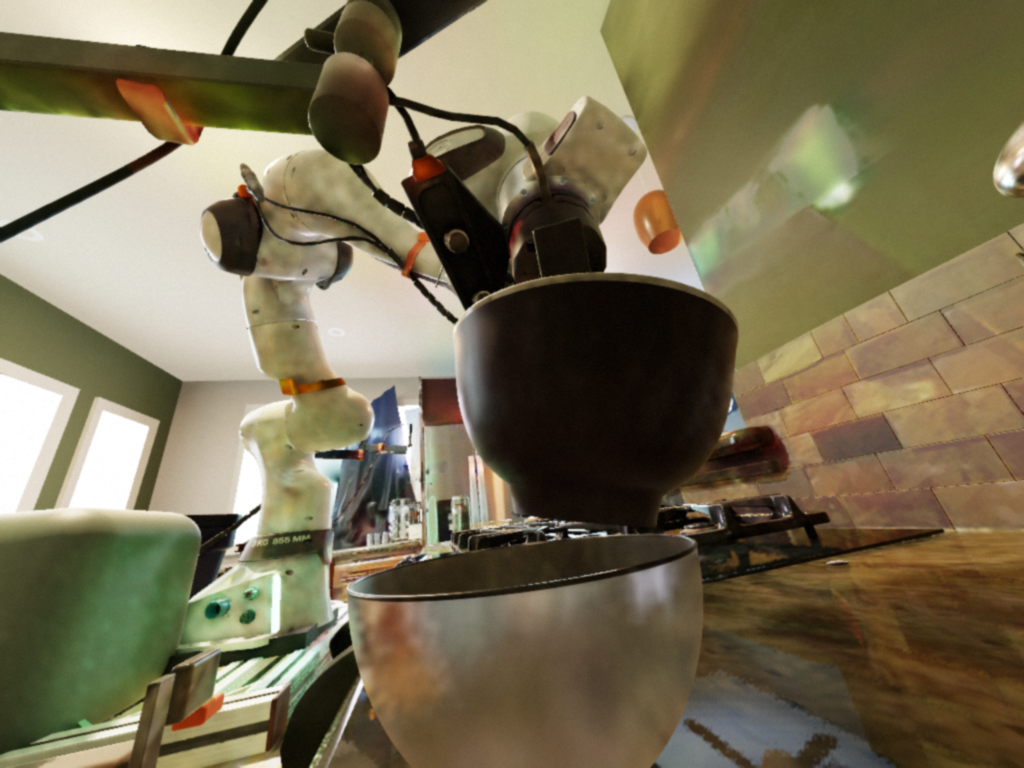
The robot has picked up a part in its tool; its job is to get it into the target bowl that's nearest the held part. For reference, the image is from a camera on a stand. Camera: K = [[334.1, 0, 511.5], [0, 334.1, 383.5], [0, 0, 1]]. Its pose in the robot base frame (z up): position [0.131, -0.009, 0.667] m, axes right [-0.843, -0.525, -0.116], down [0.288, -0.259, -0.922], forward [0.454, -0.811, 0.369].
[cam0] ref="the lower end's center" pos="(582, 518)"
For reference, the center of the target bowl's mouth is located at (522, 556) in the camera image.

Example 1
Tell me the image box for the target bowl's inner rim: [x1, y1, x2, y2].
[351, 535, 693, 595]
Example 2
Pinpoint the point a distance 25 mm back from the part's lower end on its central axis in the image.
(582, 450)
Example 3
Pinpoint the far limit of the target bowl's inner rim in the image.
(530, 543)
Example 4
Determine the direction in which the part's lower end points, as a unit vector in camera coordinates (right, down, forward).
[-0.08, 0.95, -0.31]
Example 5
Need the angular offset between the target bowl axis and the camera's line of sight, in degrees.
84
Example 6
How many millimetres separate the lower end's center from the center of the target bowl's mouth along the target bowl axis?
10.9 mm
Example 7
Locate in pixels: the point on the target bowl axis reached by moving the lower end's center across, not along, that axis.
(519, 525)
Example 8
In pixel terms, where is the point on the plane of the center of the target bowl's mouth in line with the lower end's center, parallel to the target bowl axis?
(587, 550)
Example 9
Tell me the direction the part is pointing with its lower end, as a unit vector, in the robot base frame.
[0.20, 0.05, -0.98]
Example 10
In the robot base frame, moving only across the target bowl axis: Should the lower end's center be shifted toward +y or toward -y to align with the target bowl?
+y
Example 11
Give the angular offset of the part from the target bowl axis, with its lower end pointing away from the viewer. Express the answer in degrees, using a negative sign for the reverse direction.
3
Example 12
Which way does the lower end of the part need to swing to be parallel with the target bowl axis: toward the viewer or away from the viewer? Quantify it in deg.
3° toward
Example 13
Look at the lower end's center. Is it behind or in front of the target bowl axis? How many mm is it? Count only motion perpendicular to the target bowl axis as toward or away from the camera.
Hard to tell from this view: somewhere between 9.0 mm in front and 3.0 mm behind. A closer look or another angle would help.
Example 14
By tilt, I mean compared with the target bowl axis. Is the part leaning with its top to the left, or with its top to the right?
Top to the right
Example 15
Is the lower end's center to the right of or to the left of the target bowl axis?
Right
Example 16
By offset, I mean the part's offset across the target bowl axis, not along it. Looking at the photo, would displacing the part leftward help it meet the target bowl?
Yes
